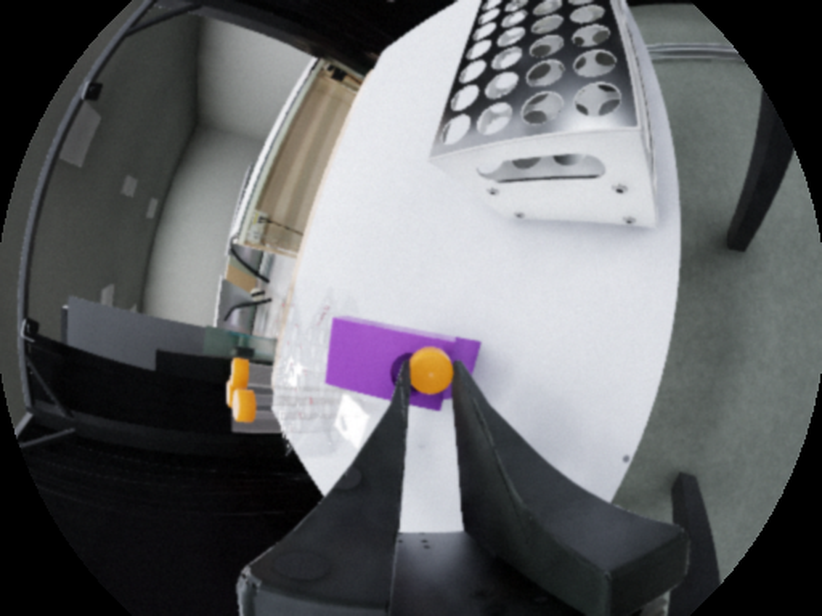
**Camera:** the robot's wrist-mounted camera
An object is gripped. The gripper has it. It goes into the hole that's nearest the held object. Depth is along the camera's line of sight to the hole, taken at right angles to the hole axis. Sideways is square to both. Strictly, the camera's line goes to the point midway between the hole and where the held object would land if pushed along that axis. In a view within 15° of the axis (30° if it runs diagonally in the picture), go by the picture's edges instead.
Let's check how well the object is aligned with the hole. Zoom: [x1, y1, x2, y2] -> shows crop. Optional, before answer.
[360, 290, 530, 460]
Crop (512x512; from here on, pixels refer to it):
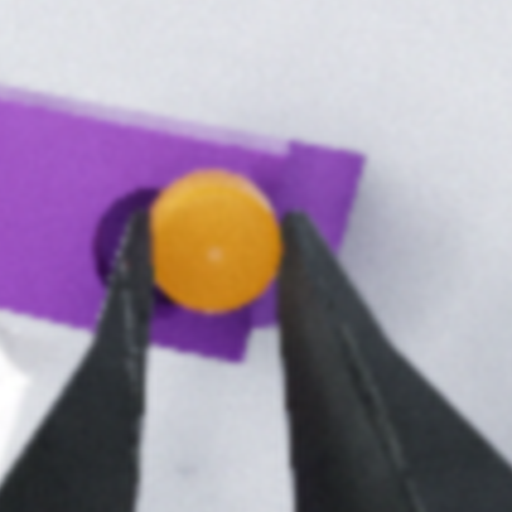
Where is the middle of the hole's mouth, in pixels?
[160, 253]
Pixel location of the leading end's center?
[211, 231]
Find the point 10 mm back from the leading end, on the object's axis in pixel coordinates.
[214, 251]
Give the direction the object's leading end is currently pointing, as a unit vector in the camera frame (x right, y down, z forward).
[0.01, -0.12, 0.99]
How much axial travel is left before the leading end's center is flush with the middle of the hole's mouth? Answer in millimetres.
Unclear from this far: probably 1 to 17 mm. A closer look would help.
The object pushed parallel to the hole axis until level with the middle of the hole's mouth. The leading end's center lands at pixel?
[213, 225]
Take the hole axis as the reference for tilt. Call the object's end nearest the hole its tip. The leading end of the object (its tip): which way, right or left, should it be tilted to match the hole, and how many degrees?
Right, 10°
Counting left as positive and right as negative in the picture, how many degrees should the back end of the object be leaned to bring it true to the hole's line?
10°
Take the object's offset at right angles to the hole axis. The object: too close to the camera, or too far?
Too close
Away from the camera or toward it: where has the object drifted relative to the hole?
Toward it
